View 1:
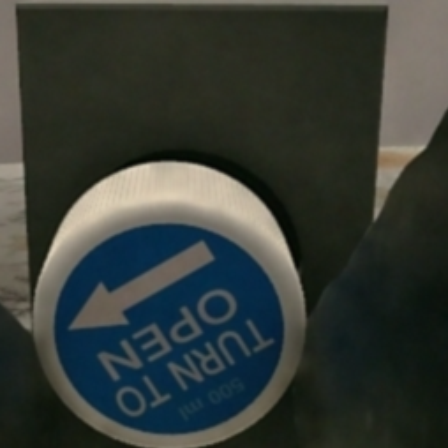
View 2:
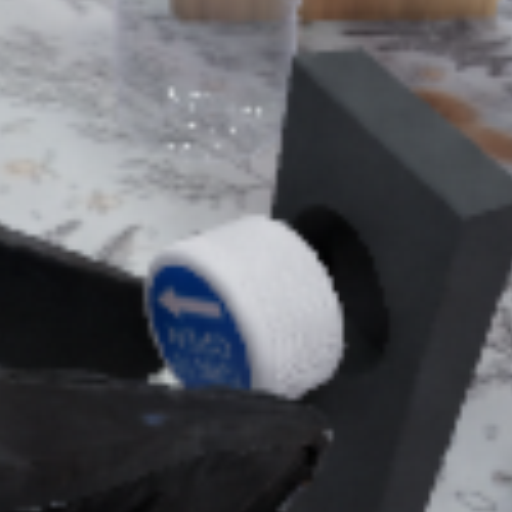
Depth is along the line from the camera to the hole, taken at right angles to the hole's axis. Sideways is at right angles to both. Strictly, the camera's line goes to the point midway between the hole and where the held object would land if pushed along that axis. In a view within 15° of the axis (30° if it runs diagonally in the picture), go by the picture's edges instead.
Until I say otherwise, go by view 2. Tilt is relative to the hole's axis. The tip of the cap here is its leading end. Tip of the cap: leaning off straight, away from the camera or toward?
Away
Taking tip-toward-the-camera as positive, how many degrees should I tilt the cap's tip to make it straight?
7 degrees
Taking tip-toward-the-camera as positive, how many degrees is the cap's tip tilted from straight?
-7 degrees
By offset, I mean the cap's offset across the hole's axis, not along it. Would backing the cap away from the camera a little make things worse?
No
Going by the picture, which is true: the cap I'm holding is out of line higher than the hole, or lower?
higher
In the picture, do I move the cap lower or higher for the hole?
Move it lower in the picture.
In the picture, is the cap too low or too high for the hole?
It's too high in the picture.
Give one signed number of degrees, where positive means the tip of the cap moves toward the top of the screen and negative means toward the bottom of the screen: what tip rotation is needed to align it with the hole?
-7
